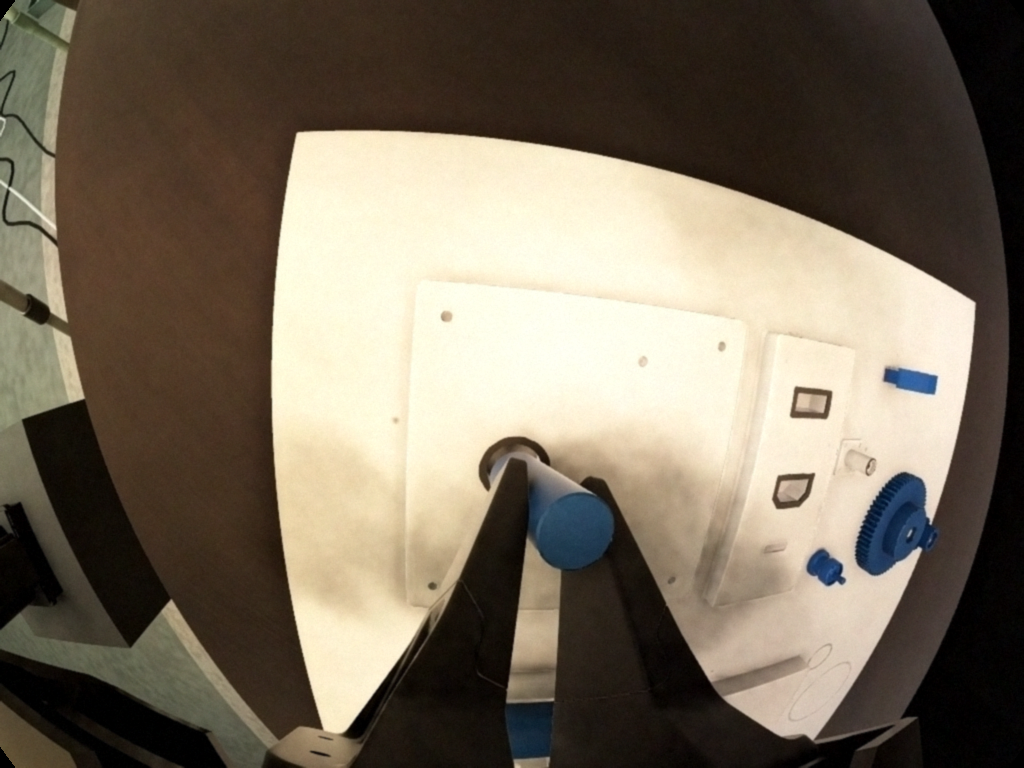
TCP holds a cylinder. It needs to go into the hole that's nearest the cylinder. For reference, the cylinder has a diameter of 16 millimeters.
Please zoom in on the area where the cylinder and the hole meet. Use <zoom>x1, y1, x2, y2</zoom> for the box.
<zoom>410, 400, 650, 640</zoom>
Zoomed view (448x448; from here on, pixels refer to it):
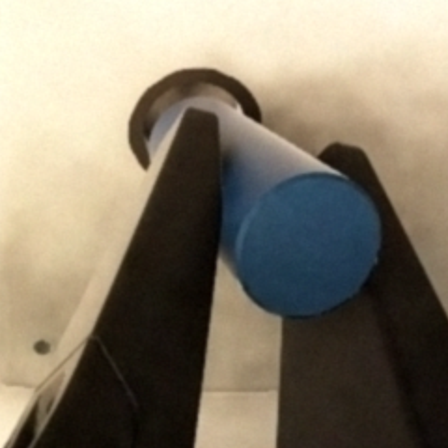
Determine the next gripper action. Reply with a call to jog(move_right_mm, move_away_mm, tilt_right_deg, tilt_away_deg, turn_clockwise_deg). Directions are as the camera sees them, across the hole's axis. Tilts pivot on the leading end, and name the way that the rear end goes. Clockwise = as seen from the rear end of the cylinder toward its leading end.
jog(0.3, 0.1, -9, 7, 0)
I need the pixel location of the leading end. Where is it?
x=198, y=146
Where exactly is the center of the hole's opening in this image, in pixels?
x=194, y=131
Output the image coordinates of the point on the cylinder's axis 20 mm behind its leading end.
x=233, y=178
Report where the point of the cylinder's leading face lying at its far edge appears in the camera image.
x=214, y=190
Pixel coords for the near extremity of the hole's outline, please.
x=179, y=85
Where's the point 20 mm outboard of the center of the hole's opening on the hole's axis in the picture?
x=212, y=181
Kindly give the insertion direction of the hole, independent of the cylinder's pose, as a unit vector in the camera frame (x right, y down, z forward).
[-0.12, -0.17, 0.98]
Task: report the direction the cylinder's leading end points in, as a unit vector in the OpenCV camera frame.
[-0.23, -0.01, 0.97]
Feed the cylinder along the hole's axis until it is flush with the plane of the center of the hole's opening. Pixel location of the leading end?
x=193, y=131
